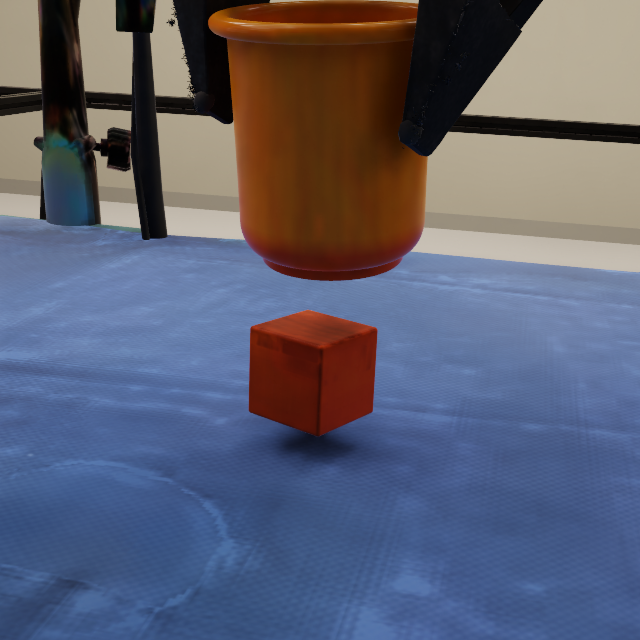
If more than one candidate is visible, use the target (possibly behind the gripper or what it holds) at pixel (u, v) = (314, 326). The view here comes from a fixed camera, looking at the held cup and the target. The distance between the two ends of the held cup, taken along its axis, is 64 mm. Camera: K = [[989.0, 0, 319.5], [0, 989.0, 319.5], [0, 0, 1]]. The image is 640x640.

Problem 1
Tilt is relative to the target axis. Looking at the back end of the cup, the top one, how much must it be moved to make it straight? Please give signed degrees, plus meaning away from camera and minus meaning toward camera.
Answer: +7°
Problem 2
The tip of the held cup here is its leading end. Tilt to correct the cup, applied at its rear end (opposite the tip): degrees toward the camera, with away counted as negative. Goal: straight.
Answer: -7°
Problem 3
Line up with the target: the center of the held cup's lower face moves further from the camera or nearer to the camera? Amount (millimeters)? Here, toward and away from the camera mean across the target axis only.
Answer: 6.7 mm nearer
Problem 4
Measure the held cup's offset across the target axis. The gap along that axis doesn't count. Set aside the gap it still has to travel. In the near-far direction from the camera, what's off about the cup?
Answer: It's too far from the camera.
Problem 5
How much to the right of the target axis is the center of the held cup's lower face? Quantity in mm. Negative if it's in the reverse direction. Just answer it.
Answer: +4.1
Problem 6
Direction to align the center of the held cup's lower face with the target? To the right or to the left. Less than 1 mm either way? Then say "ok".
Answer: Left
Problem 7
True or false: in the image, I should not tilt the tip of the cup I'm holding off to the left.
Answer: False
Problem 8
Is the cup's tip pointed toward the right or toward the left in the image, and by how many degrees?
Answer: Toward the right, 3°
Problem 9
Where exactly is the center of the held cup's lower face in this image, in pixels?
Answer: (332,256)
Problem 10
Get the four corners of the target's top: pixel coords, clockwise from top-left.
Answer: (247,325), (307,308), (380,327), (322,347)
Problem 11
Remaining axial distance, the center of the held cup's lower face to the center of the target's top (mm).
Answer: 18.0 mm
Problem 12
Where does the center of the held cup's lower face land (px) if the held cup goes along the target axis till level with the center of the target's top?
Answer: (329,320)
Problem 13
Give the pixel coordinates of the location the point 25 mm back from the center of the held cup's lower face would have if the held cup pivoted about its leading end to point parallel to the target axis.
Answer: (336,164)
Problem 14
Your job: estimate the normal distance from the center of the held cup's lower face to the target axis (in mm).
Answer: 7.8
